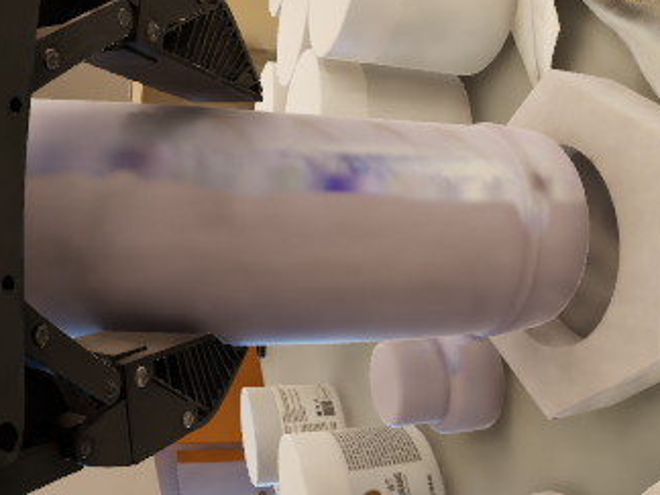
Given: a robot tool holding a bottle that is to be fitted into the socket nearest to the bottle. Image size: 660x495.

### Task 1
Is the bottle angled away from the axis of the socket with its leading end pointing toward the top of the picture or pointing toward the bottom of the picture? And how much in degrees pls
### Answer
Up, 0.4°
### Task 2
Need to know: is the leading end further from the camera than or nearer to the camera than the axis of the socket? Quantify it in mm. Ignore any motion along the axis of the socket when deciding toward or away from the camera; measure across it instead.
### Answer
Further, 5.5 mm
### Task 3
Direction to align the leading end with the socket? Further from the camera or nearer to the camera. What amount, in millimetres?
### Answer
Nearer, 5.5 mm
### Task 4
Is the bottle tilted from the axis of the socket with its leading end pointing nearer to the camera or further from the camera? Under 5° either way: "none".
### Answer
none
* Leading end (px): [533, 228]
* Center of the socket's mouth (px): [549, 246]
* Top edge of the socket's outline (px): [547, 144]
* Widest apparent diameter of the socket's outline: 204 px
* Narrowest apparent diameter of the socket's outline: 123 px
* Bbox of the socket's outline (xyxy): [496, 143, 619, 347]
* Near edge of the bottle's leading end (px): [592, 226]
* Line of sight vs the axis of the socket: 53.7°
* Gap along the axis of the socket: 3.3 mm
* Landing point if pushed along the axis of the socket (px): [540, 228]
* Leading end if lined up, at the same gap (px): [542, 246]
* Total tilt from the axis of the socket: 0.4°
